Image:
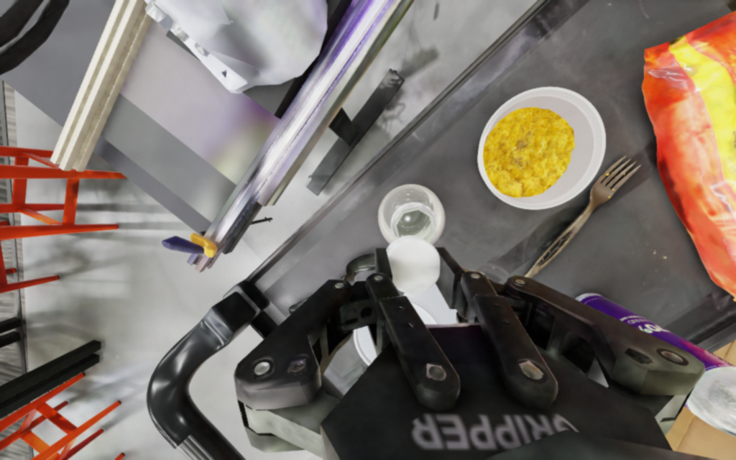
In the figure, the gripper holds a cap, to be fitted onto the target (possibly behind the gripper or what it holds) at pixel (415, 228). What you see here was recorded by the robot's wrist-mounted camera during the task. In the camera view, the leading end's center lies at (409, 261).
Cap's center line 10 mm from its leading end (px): (412, 264)
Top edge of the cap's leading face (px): (409, 235)
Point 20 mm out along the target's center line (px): (417, 233)
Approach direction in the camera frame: [0.11, -0.16, 0.98]
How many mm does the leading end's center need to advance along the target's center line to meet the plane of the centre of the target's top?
Can't tell exactly when looking along the axis: probably 8 to 27 mm. A side view would help.
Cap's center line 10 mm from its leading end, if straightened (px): (410, 266)
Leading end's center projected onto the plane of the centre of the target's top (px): (408, 255)
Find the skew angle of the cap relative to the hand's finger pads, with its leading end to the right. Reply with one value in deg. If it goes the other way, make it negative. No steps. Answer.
1.5
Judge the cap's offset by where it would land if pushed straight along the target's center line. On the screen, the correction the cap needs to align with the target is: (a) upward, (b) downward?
(a) upward
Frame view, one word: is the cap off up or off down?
down
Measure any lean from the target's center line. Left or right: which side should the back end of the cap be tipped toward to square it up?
Left
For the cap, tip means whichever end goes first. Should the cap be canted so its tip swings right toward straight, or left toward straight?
Right
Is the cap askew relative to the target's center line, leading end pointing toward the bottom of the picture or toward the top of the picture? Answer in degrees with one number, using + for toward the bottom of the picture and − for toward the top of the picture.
4.8
